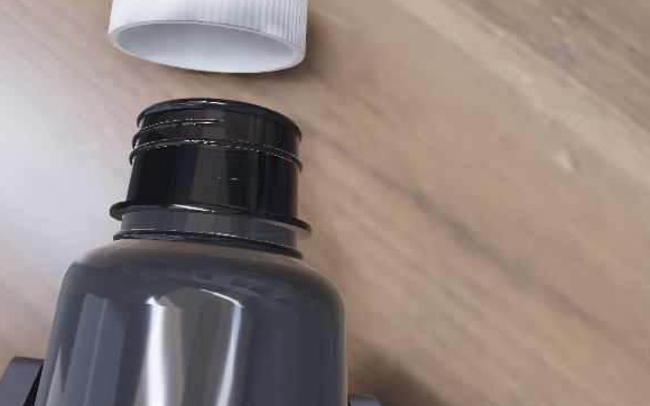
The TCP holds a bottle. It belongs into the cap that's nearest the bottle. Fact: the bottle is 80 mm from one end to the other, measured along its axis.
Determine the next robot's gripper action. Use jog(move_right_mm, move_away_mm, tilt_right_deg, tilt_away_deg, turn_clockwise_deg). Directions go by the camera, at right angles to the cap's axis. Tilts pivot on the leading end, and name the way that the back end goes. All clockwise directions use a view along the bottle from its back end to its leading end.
jog(-3.9, -8.1, 0, 14, 0)
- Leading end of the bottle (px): (219, 127)
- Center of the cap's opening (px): (206, 51)
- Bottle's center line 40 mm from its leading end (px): (196, 366)
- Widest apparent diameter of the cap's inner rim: 182 px
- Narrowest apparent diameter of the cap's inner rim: 45 px
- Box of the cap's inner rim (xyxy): [116, 22, 297, 71]
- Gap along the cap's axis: 13 mm
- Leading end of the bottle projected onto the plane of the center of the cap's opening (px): (224, 62)
